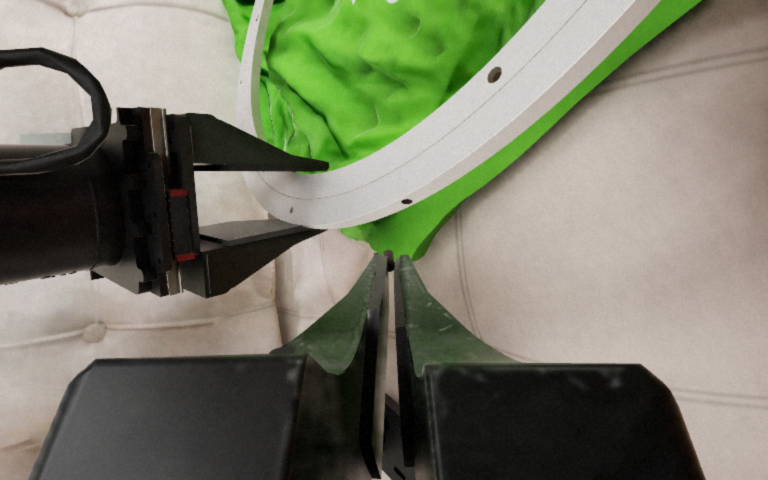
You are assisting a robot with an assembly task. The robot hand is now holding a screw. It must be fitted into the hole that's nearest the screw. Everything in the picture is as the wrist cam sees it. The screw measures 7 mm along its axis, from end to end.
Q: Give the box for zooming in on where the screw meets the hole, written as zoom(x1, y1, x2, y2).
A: zoom(340, 170, 480, 310)
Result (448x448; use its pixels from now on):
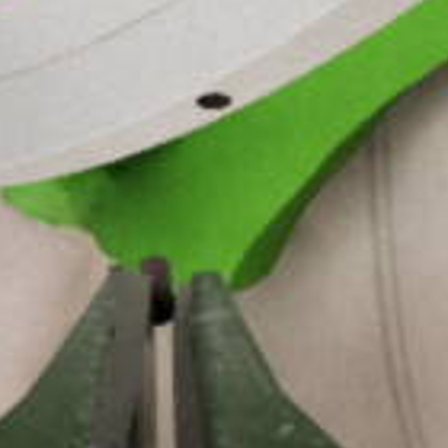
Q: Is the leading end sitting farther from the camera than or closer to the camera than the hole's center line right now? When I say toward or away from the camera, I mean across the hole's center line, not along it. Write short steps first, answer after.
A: Leading end at (153, 269), hole at (214, 101)
Gap along the axis ≈ 22.7 mm
Pushed straight in, it lands at (150, 90)
Its miss has a component of 12.6 px closer to the camera
Scale that way ≈ 3.75 px/mm
Offset = 12.6 / 3.75 = 3.4 mm
Answer: closer
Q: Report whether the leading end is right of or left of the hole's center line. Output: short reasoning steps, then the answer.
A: Leading end at (153, 269), hole at (214, 101)
Gap along the axis ≈ 22.7 mm
Pushed straight in, it lands at (150, 90)
Its miss has a component of 63.0 px left
Scale that way ≈ 8.26 px/mm
Offset = 63.0 / 8.26 = 7.6 mm
Answer: left
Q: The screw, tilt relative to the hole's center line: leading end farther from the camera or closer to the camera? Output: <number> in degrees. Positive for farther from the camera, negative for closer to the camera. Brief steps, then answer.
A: If it were straight, the screw would be seen about 70° from end-on
It's seen about 44° from end-on
Its tail end leans 70 - 44 = 26° closer to the camera, so its leading end points farther from the camera
Answer: 26
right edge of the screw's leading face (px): (172, 268)
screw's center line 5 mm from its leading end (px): (155, 300)
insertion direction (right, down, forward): [-0.01, -0.93, 0.37]
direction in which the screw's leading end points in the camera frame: [-0.04, -0.67, 0.74]
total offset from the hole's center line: 8.3 mm
